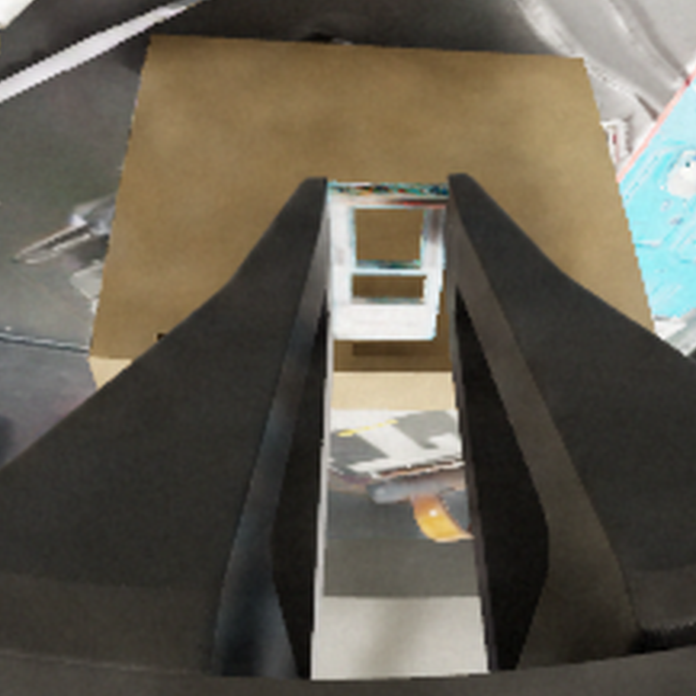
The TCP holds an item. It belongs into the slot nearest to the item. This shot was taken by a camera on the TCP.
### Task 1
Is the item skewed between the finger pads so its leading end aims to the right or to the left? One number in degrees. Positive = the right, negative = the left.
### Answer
-2

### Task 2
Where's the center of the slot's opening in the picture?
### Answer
(403, 350)

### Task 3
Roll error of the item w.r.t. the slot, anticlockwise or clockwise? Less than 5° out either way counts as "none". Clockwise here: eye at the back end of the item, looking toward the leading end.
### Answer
none

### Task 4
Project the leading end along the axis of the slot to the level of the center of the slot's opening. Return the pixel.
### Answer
(374, 369)

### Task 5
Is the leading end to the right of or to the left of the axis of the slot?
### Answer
left

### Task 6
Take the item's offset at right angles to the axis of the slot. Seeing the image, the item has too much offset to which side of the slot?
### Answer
The left

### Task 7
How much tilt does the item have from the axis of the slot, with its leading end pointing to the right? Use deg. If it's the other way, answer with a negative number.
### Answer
4

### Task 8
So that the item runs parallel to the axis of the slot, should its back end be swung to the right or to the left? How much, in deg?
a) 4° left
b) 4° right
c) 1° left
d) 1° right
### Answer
b

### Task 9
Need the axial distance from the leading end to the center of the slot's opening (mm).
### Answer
11.8 mm

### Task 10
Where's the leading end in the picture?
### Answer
(382, 337)

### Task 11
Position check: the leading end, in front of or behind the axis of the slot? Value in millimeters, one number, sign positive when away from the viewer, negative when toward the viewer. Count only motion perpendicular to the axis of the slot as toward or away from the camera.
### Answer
-5.0

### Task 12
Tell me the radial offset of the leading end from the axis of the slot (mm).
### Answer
6.3 mm
